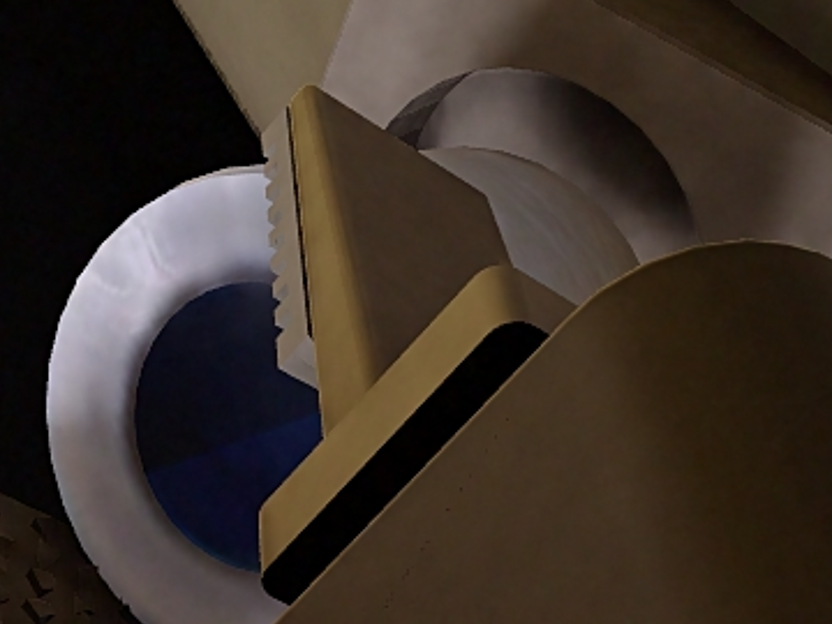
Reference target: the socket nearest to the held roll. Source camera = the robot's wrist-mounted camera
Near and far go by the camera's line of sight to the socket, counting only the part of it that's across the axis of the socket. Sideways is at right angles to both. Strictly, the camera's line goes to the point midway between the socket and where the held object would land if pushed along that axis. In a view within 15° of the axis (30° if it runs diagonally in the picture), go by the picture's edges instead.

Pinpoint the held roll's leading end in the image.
x=465, y=356

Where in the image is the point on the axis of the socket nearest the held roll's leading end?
x=436, y=312

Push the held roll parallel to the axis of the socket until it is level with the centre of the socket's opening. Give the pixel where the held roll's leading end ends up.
x=547, y=299

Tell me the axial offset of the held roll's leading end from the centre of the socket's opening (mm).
25.9 mm

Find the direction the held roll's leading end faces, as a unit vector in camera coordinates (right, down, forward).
[0.37, -0.06, 0.93]

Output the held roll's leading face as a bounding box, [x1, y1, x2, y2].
[282, 147, 664, 563]

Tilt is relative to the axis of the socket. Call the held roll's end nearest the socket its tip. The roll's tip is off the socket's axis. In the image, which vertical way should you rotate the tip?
Up

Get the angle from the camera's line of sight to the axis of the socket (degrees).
31.0°

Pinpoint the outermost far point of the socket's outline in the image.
x=390, y=347

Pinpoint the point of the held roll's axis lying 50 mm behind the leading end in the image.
x=274, y=422

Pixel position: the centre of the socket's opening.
x=521, y=259

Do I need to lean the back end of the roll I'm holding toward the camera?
No.

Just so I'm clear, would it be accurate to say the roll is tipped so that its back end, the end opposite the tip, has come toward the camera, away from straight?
Yes
